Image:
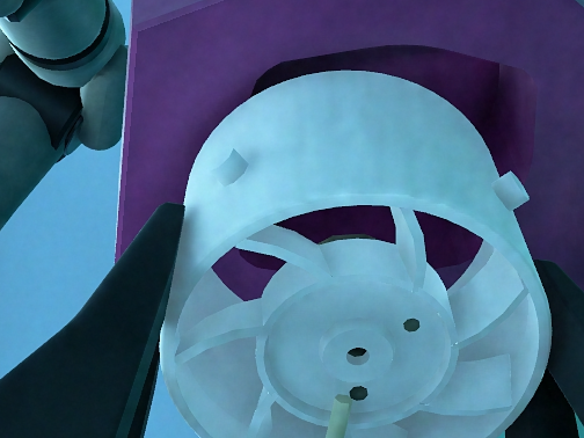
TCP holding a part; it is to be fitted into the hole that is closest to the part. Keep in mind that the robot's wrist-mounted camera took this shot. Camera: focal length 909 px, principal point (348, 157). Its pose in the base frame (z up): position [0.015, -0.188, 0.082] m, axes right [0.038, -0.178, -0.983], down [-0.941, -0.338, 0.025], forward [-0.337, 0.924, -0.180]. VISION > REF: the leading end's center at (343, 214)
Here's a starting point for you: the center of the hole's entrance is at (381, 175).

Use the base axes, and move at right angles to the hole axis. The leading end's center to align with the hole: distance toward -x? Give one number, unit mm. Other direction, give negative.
-1

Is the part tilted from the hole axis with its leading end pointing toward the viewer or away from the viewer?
away

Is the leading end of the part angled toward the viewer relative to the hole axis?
no

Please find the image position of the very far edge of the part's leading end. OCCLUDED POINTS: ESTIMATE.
(372, 332)

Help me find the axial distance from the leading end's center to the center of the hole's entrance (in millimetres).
8 mm

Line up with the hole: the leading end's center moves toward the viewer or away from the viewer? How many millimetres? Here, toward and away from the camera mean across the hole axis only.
away, 1 mm

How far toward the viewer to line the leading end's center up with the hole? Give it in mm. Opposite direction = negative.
-1

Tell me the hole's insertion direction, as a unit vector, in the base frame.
[0.36, 0.93, 0.00]

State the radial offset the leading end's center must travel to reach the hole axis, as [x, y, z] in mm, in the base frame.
[0.7, -0.3, -7.5]

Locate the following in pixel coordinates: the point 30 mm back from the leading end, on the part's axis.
(356, 340)

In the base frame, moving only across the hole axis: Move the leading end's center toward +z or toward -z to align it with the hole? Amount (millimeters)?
-z, 8 mm

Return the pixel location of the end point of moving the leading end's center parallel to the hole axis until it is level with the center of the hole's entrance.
(336, 179)

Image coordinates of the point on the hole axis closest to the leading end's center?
(390, 209)

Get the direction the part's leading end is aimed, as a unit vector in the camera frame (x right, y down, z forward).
[-0.06, -0.49, 0.87]

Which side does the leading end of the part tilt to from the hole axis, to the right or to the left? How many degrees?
right, 3.0°

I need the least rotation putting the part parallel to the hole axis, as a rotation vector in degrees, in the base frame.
[6, -2, -11]
